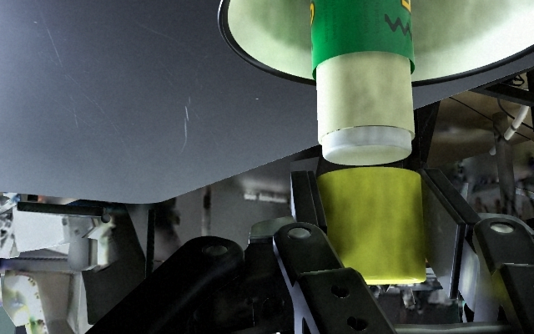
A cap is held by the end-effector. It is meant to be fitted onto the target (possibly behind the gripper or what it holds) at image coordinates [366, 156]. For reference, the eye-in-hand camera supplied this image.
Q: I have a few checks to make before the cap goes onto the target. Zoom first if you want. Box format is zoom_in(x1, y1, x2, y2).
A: zoom_in(220, 70, 460, 310)
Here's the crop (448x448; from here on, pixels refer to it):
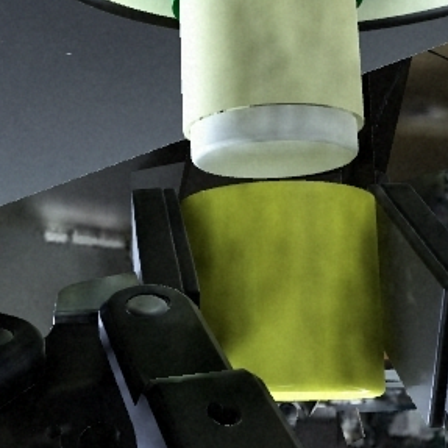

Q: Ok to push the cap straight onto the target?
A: No. Shift the cap 0.8 cm toward the camera. Then slide it straight on.

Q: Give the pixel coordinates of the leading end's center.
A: (275, 203)

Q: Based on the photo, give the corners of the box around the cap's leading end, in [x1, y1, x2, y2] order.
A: [179, 180, 374, 222]

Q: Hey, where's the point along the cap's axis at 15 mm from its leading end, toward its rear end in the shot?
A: (279, 298)

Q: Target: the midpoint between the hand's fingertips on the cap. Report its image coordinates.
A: (267, 242)

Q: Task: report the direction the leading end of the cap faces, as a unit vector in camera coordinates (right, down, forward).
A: [0.00, -0.97, 0.24]

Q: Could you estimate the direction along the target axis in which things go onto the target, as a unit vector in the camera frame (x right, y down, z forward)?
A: [0.00, -0.97, 0.23]

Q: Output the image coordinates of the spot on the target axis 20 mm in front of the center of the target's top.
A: (279, 293)

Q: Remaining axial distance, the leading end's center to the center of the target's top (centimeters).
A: 0.5 cm

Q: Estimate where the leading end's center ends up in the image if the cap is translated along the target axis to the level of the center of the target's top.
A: (274, 173)

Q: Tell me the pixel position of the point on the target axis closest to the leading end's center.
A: (275, 192)
